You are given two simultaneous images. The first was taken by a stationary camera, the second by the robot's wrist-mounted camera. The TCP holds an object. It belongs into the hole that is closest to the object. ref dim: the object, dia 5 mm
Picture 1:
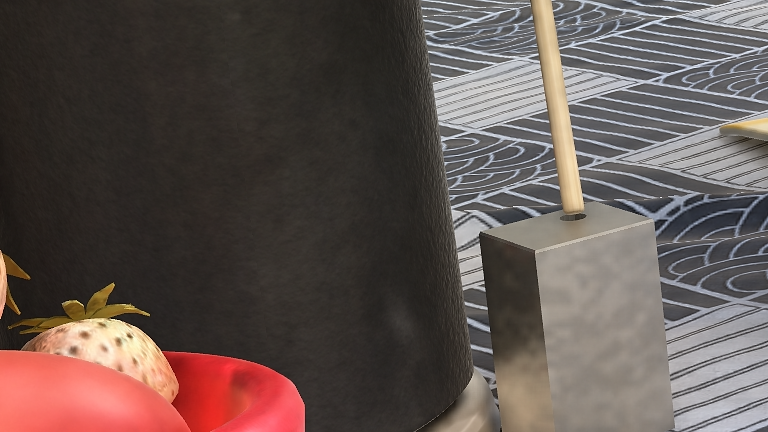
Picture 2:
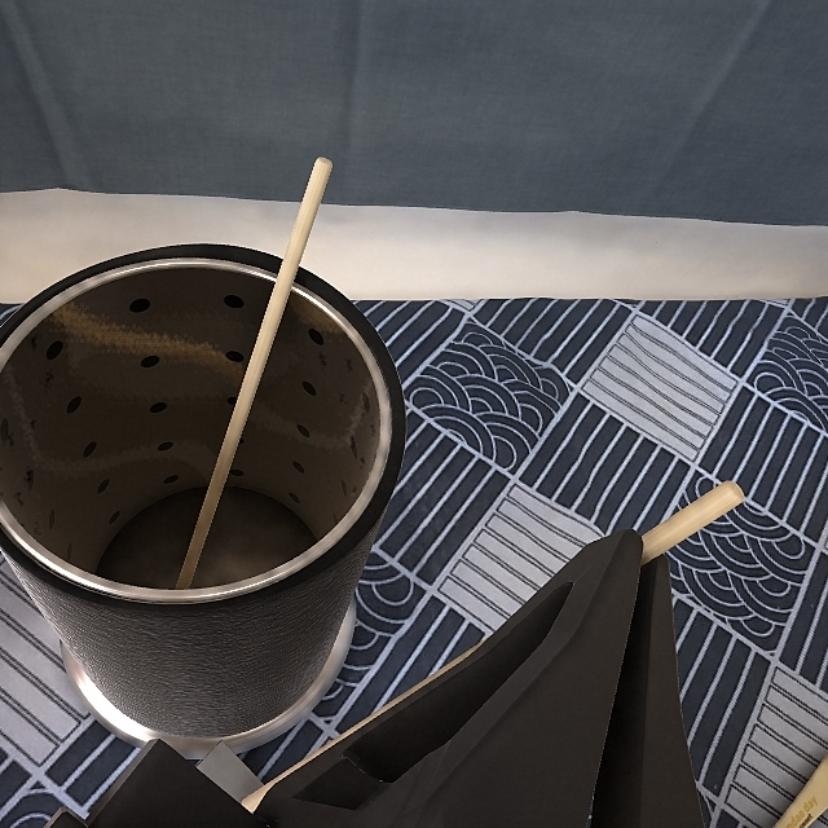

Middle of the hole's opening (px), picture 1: [573, 217]
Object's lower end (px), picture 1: [574, 212]
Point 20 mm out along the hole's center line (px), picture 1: [563, 133]
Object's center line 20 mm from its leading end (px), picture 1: [561, 129]
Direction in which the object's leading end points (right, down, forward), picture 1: [0.14, 0.97, -0.19]
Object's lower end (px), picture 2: [247, 806]
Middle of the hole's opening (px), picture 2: [246, 805]
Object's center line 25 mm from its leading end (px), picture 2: [282, 783]
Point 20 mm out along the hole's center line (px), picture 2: [246, 799]
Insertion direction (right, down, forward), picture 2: [-0.19, 0.52, 0.83]
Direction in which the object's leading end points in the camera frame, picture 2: [-0.56, 0.59, 0.59]
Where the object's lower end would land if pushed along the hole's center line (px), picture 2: [247, 806]
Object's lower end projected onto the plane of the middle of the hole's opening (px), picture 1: [574, 216]
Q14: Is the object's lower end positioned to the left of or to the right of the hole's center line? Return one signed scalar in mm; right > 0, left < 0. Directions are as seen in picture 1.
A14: +0.4
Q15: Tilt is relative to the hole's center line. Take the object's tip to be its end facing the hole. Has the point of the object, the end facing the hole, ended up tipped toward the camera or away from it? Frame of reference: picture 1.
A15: Toward the camera
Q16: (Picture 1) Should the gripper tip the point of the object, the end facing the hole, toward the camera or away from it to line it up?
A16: Away from it
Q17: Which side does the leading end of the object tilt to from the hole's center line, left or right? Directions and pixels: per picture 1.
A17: Right
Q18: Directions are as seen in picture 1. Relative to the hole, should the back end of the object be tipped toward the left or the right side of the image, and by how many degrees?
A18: Toward the right side, 3 degrees
